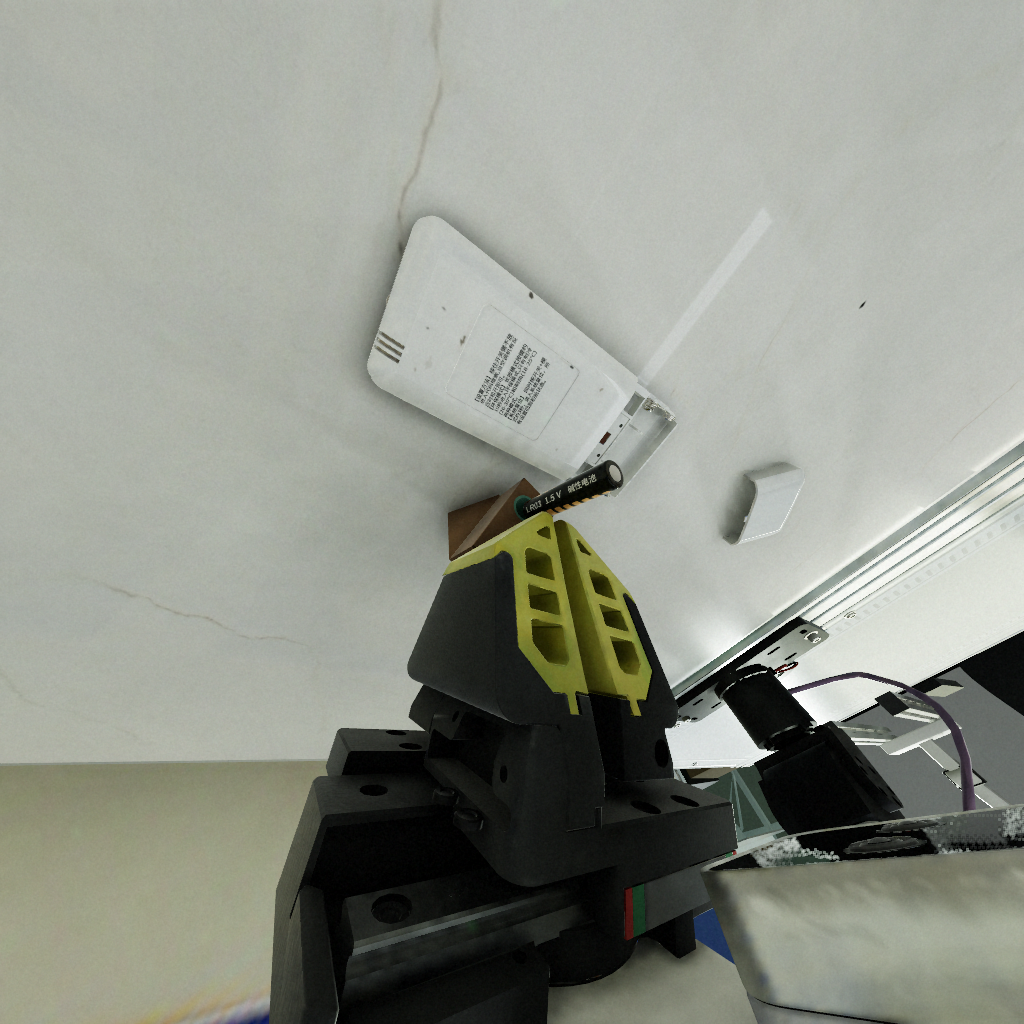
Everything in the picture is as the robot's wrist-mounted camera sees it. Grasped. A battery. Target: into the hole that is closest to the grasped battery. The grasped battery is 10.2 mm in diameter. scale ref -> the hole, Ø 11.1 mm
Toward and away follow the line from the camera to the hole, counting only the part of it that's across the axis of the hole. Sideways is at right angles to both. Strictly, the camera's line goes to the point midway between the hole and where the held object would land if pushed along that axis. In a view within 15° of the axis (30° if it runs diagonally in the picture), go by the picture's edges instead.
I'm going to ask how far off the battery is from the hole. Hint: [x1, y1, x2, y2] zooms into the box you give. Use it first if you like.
[500, 450, 610, 560]
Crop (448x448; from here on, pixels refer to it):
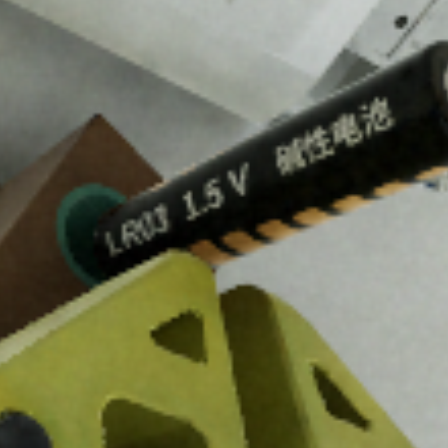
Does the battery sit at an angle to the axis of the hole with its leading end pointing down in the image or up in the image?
up
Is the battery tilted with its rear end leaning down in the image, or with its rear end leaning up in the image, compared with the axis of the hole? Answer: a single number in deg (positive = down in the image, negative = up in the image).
4
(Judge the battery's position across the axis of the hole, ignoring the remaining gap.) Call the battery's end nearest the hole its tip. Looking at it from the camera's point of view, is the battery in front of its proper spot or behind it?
front
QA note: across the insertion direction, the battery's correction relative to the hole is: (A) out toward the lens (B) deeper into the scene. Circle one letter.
B
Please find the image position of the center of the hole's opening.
(106, 239)
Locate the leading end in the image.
(121, 256)
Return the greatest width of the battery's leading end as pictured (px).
92
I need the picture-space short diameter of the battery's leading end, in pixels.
66
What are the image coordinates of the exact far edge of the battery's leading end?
(149, 239)
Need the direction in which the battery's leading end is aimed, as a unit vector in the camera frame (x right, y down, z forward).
[-0.58, 0.29, 0.76]
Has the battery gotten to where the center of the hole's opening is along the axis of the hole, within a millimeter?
no
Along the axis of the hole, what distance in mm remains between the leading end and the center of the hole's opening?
3.6 mm
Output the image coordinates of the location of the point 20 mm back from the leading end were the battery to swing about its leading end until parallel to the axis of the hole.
(243, 184)
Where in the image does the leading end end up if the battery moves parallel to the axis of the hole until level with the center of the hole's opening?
(102, 267)
